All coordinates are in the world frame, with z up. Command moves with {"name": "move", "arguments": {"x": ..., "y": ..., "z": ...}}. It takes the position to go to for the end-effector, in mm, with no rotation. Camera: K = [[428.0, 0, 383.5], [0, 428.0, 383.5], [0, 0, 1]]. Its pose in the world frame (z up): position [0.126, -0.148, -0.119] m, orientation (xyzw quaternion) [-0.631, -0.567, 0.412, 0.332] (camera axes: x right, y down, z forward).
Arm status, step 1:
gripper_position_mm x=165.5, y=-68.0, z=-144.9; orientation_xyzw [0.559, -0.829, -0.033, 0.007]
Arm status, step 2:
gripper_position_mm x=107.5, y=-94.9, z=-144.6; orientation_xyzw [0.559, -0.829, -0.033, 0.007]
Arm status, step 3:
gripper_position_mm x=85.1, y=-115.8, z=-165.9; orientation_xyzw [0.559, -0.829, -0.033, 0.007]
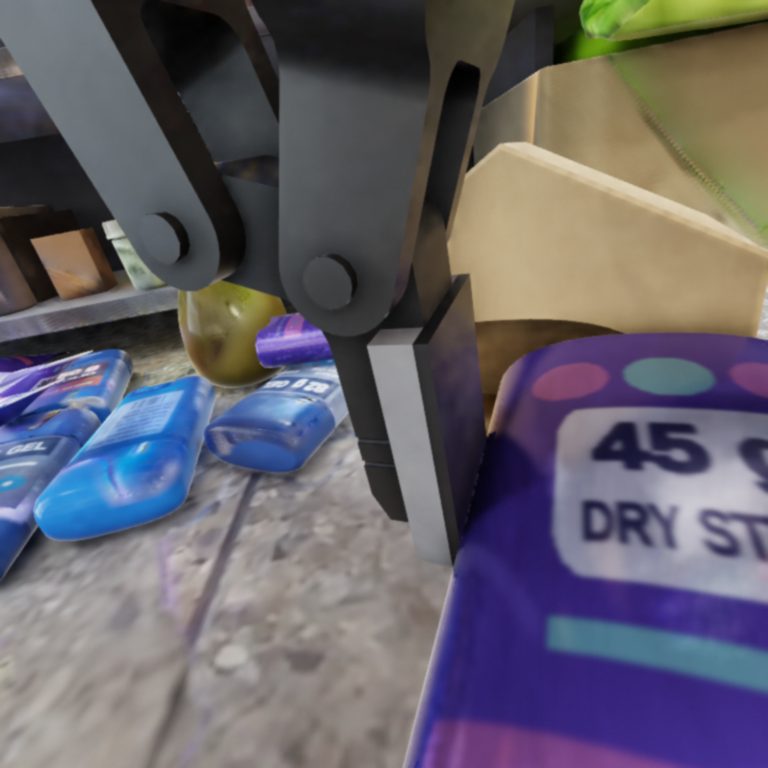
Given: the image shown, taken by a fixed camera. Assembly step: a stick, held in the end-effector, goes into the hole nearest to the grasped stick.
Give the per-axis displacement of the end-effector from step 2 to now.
x=-22.4, y=-20.9, z=-21.3

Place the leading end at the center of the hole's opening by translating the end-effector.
{"name": "move", "arguments": {"x": 72.6, "y": -136.4, "z": -165.5}}
